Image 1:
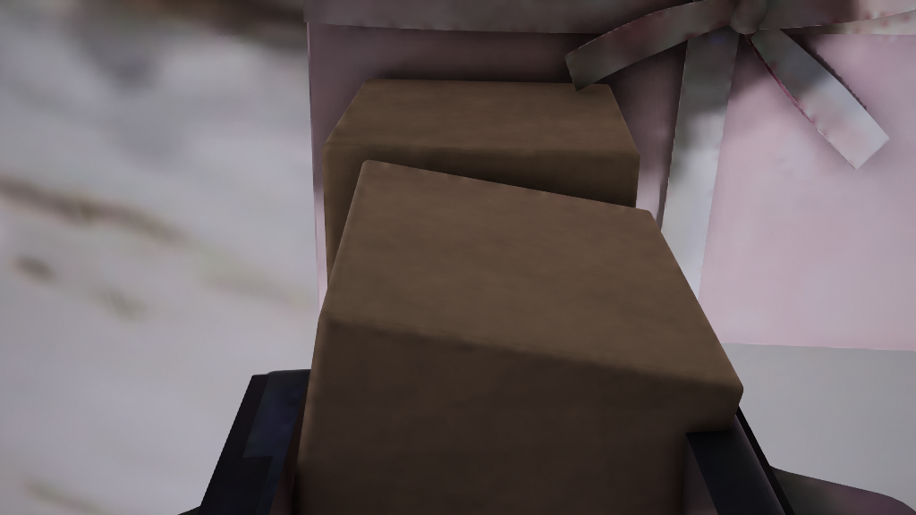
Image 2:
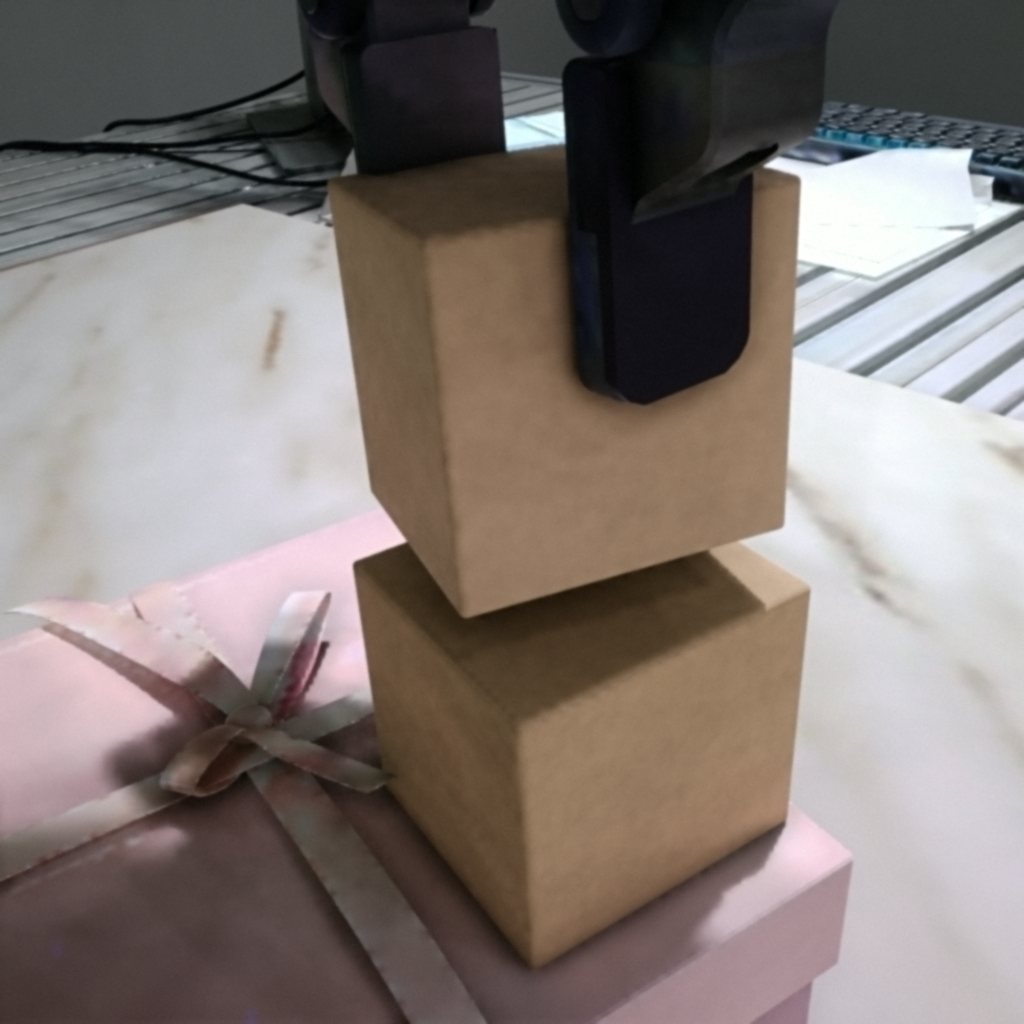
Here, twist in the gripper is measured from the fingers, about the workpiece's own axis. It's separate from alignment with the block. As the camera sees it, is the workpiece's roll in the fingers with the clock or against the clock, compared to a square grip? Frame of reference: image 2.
with the clock
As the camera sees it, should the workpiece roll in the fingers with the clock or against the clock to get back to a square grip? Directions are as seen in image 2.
against the clock
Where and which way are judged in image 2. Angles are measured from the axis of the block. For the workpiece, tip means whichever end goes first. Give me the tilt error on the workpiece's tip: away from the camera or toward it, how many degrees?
Toward the camera, 3°
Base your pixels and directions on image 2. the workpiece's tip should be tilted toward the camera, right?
no
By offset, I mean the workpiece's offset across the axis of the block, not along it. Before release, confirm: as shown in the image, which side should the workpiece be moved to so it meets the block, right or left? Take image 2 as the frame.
Right
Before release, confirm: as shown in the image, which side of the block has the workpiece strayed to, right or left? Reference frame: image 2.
Left
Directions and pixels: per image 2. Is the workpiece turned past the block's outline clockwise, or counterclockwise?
clockwise
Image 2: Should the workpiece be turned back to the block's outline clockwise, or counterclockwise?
counterclockwise
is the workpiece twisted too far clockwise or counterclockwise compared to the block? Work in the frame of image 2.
clockwise
